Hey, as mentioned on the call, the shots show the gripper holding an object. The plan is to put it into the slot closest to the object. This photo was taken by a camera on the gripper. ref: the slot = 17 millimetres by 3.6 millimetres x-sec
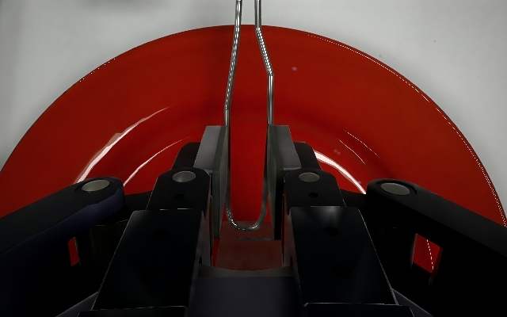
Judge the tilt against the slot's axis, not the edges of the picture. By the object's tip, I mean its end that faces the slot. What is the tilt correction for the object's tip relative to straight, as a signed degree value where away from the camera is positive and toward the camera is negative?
-10°
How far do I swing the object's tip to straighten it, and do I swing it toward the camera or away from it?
10°, toward the camera
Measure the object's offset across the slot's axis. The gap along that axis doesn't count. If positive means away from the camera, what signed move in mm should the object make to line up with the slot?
+8 mm
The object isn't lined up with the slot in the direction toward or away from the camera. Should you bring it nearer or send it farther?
Farther
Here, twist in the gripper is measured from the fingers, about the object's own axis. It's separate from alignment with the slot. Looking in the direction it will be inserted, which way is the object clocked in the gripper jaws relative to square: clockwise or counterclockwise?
Clockwise
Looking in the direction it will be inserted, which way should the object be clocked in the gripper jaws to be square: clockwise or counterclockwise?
Counterclockwise
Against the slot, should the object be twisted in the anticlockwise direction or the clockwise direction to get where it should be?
anticlockwise
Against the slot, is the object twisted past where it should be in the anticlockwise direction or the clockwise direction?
clockwise
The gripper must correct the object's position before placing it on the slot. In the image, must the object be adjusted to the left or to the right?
To the right
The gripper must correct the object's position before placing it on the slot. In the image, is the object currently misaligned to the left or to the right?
To the left
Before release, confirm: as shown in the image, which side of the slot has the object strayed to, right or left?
Left
